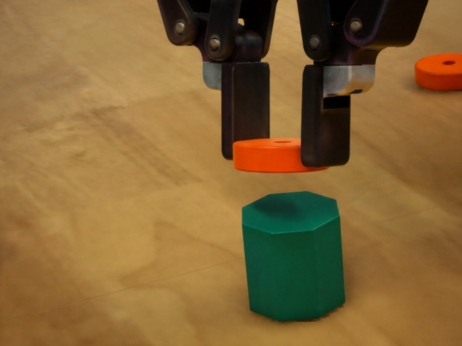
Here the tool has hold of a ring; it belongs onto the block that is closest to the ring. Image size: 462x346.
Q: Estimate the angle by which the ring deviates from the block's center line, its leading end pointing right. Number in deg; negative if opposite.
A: -4
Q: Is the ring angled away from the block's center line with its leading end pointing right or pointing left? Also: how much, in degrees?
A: 4 degrees left
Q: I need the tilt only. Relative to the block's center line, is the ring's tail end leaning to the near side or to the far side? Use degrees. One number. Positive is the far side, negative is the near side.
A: 16
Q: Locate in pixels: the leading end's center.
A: (282, 168)
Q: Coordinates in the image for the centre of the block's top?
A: (290, 210)
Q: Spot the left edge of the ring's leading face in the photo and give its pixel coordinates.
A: (233, 168)
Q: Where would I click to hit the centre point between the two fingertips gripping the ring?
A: (284, 163)
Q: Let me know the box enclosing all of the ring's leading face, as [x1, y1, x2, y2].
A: [233, 163, 330, 173]
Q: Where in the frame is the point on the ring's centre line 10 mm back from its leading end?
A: (281, 142)
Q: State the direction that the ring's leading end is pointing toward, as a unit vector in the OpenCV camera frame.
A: [0.01, 0.99, 0.11]
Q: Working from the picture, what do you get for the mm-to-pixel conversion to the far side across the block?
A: 1.1
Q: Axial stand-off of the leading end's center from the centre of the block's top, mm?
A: 17.6 mm
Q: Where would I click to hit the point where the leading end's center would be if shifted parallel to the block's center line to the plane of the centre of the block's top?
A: (285, 210)
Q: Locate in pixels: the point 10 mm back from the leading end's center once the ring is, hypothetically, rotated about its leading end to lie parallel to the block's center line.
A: (280, 143)
